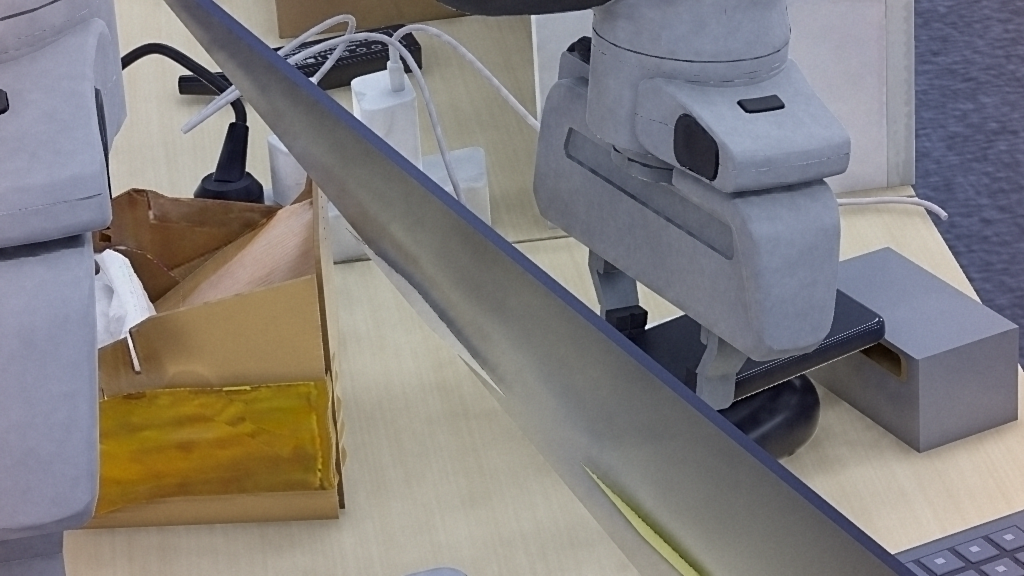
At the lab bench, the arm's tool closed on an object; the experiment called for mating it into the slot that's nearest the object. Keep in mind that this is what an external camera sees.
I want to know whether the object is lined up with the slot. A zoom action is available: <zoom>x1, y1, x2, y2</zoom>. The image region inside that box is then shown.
<zoom>600, 160, 980, 540</zoom>
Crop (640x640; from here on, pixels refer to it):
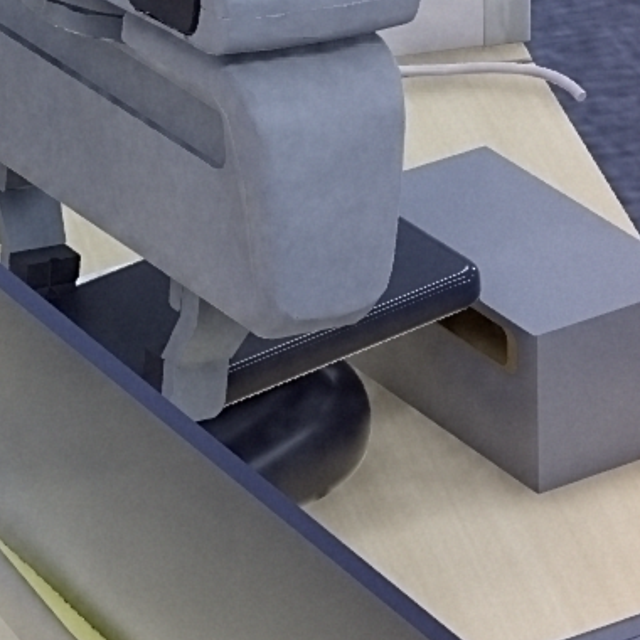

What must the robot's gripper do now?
Swing the object's back end 4° up in the image, pivoting on its leading end. Shift the object 18.5 mm down in the image and 8.4 mm away from the camera. Then slide it straight in.

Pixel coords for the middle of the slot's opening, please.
x=433, y=300

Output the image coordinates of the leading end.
x=418, y=237

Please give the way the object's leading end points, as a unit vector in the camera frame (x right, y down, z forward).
[0.86, -0.33, 0.40]

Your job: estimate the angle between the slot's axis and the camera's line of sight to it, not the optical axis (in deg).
61

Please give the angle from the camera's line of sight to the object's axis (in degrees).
61

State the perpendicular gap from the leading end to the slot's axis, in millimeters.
20.3
